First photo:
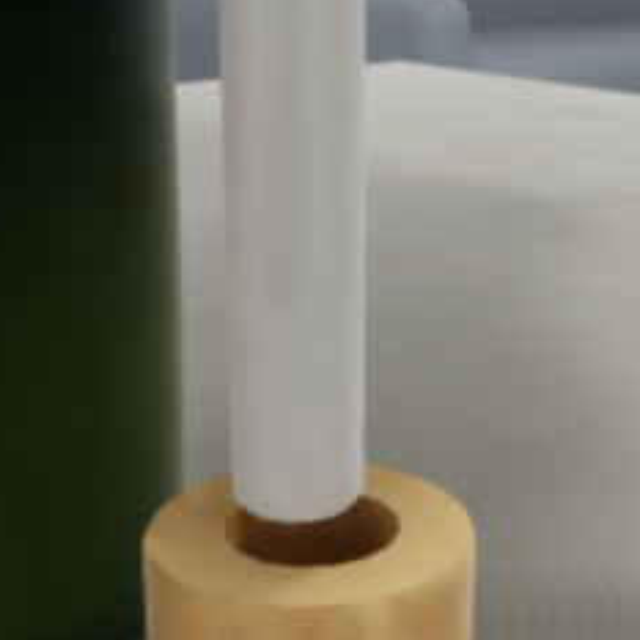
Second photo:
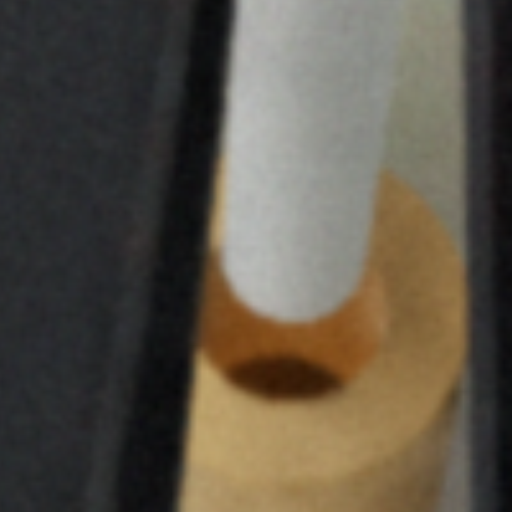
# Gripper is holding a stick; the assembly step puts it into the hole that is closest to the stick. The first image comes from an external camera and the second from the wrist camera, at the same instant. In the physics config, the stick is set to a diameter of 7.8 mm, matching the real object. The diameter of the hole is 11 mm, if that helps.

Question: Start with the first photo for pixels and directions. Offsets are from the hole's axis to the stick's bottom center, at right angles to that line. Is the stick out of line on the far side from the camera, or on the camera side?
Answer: On the camera side, 2 mm.
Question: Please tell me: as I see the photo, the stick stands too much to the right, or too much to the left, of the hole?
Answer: Too much to the left
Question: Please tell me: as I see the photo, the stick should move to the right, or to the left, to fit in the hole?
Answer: To the right
